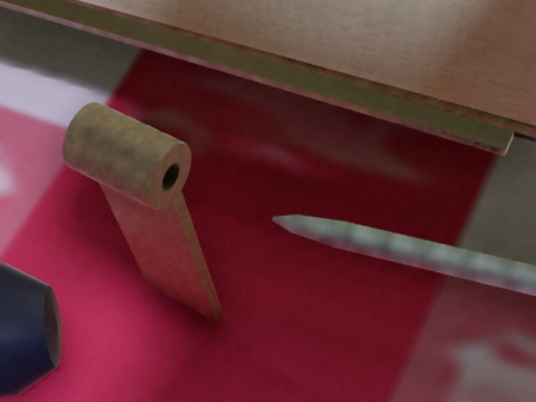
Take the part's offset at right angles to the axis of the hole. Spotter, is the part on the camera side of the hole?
Yes
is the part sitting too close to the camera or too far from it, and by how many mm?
too close to the camera, 1.2 mm
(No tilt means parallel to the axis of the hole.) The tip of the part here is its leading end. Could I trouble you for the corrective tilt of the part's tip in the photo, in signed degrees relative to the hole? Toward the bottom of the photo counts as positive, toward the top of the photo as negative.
-11°
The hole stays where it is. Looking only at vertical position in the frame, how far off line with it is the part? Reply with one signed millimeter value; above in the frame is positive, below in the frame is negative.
+1.2 mm
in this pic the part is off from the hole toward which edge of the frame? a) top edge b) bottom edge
a
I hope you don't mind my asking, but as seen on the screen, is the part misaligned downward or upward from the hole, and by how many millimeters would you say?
Upward, 1.2 mm
